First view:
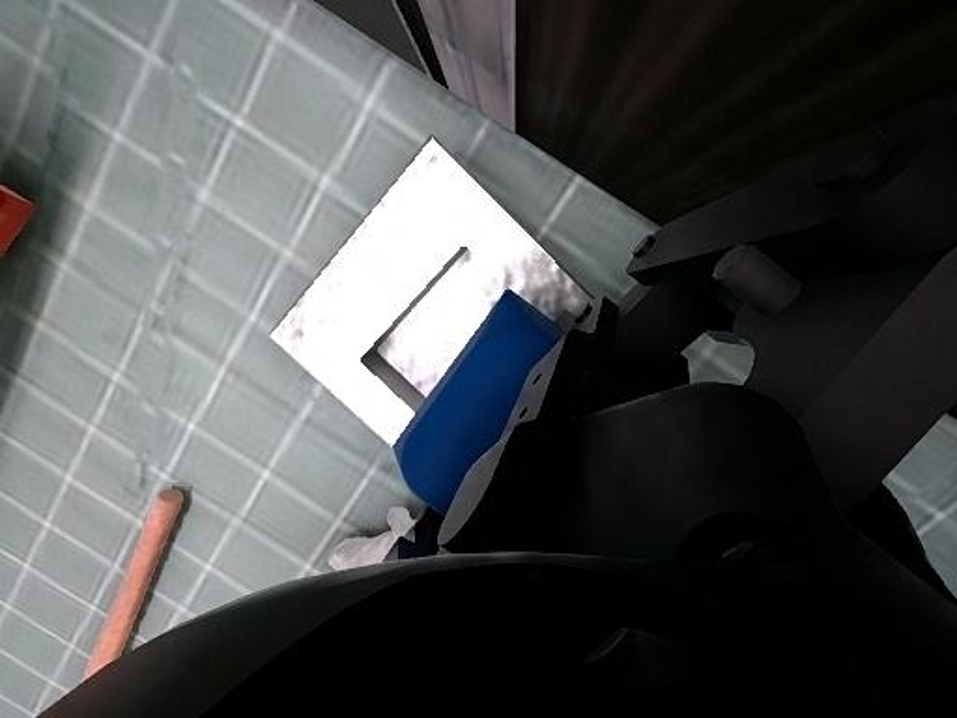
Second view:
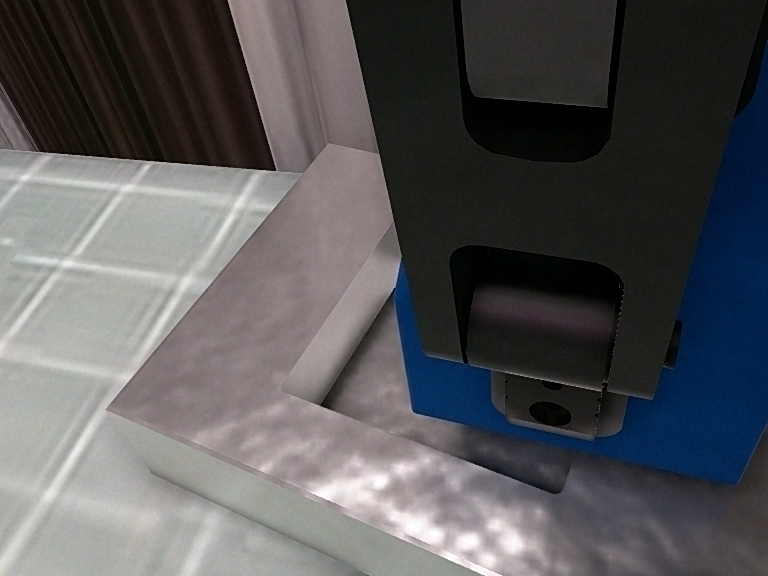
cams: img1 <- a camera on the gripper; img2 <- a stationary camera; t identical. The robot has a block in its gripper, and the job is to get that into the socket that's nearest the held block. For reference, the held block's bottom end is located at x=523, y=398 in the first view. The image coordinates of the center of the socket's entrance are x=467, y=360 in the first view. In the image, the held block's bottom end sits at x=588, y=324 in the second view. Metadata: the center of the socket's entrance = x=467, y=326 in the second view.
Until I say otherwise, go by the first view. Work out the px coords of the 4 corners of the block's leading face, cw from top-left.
x=507, y=287, x=637, y=384, x=537, y=498, x=415, y=411

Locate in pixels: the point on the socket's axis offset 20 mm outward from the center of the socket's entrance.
x=460, y=372

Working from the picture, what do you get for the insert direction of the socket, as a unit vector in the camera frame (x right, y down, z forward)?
[0.09, -0.21, 0.97]

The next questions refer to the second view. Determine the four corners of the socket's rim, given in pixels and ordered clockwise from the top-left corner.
x=402, y=207, x=643, y=266, x=560, y=496, x=278, y=390

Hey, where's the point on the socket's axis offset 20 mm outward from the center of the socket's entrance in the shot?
x=464, y=267

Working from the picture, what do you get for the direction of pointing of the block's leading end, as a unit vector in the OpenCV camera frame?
[0.12, 0.67, 0.73]

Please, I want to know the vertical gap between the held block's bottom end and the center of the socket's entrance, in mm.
6 mm

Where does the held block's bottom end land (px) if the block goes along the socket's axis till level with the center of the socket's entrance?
x=586, y=340

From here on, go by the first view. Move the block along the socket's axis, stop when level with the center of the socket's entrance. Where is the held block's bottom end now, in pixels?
x=522, y=394

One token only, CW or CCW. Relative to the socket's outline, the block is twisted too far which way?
CCW

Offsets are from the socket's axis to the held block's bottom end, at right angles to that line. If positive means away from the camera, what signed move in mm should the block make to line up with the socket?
-10 mm

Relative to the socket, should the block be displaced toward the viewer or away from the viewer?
Toward the viewer

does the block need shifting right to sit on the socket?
no

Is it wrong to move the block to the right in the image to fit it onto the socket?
Yes

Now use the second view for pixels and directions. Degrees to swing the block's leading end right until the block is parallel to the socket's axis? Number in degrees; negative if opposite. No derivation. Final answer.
0
